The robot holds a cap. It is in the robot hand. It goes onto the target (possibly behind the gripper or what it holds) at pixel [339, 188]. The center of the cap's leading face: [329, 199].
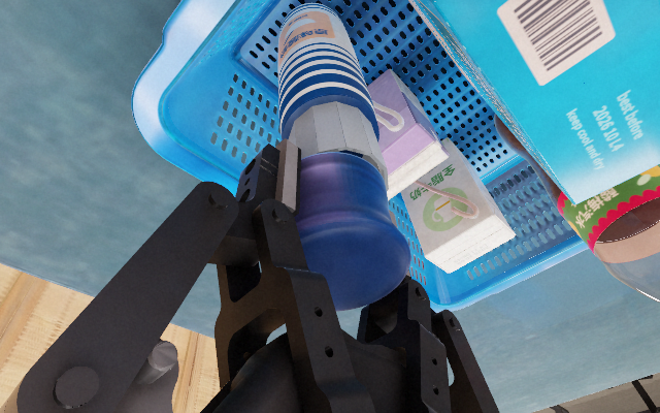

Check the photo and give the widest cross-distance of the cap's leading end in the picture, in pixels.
115 px

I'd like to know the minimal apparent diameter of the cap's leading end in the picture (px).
85 px

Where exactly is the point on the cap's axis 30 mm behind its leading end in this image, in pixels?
[336, 257]

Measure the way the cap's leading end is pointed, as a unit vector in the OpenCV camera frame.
[-0.09, -0.68, 0.73]

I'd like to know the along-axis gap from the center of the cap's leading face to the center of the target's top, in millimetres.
2.1 mm

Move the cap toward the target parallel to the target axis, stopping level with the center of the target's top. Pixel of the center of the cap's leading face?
[328, 196]

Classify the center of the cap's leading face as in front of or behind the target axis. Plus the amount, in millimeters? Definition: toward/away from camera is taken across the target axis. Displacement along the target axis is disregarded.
behind, 3.1 mm

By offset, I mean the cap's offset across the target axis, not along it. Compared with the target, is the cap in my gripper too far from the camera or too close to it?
It's too far from the camera.

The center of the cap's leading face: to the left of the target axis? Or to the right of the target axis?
left

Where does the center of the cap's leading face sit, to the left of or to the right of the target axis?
left
